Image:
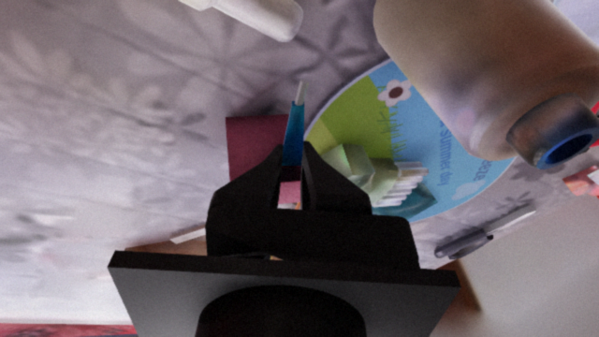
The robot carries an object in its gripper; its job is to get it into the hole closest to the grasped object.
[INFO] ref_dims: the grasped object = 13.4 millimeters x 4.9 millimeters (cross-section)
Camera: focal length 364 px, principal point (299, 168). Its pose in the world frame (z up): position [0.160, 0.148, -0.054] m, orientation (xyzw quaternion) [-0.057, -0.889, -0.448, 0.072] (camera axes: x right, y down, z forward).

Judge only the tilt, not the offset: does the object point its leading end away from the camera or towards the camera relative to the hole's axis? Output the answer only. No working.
towards

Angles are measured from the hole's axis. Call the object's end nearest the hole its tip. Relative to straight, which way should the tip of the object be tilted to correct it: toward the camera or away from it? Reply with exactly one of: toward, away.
away

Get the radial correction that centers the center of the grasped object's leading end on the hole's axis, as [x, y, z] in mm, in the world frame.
[2.6, -0.4, -0.9]

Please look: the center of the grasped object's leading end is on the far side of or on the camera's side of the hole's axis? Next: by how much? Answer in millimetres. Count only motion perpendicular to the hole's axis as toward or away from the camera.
0.2 mm to the camera's side

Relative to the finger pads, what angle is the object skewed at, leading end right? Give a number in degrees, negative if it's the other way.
-2

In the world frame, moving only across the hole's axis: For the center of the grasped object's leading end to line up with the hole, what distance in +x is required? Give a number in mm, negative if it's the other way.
2.6

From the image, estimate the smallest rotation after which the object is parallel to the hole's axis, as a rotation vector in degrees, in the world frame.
[-12, 2, 3]

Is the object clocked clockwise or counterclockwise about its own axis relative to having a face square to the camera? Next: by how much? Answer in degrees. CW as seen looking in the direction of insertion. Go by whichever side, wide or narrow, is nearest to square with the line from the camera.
3 degrees counterclockwise

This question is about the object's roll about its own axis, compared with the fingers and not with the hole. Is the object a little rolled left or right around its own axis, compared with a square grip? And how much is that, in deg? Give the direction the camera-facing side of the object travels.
1 degree right

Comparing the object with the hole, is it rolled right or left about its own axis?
left

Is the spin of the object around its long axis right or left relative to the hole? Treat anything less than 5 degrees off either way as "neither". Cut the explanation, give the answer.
left

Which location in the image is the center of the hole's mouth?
(286, 164)

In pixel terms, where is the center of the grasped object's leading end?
(291, 164)

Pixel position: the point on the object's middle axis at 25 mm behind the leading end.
(295, 127)

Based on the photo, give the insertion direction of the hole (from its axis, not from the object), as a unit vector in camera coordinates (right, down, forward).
[-0.10, 0.61, 0.79]

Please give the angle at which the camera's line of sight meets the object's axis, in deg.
51

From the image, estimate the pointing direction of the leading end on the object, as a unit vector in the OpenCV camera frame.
[-0.12, 0.77, 0.63]

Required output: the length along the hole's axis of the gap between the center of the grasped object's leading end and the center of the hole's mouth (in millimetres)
0.8

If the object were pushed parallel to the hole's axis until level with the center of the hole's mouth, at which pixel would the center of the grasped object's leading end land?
(291, 165)
